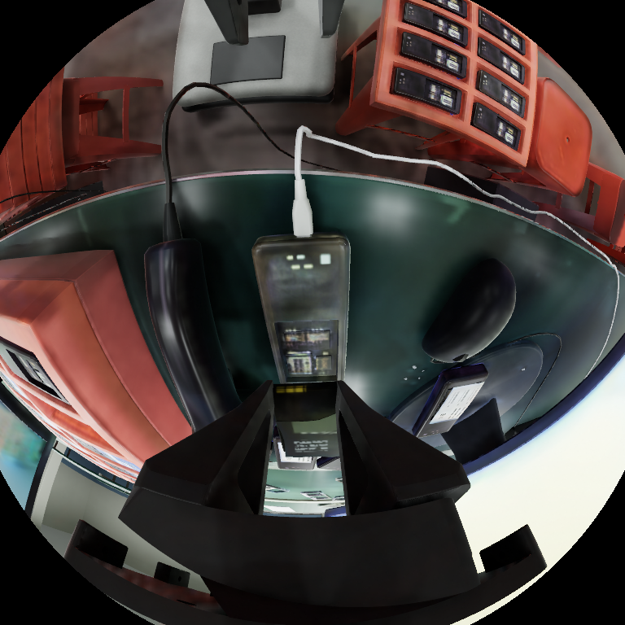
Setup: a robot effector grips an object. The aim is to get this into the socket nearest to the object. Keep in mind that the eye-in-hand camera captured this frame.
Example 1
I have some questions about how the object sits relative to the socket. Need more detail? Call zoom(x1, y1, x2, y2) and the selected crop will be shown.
zoom(170, 260, 390, 480)
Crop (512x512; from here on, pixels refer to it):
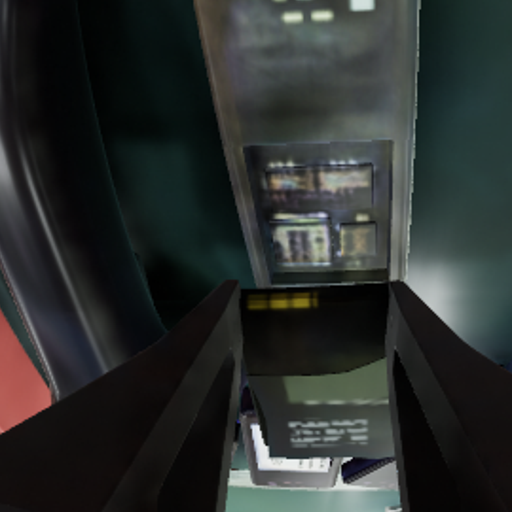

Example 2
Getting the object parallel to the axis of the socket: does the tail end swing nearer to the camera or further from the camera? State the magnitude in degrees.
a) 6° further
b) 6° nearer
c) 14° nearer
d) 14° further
d

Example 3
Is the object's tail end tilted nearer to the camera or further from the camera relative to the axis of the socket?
Nearer

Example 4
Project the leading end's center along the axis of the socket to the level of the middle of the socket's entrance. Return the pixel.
(321, 245)

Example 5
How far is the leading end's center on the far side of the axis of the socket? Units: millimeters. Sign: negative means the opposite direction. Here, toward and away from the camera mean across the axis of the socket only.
+9.7

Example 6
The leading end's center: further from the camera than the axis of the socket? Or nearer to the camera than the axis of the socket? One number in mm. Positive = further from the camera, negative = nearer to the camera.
+9.7

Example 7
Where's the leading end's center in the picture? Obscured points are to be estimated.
(320, 368)

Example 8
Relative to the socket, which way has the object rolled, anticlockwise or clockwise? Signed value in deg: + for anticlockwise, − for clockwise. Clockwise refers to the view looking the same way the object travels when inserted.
0

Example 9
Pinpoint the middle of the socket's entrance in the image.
(324, 222)

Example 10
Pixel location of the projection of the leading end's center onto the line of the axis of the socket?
(324, 348)

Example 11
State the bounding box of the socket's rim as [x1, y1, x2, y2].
[240, 138, 394, 285]

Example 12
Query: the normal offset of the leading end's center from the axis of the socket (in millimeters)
9.7
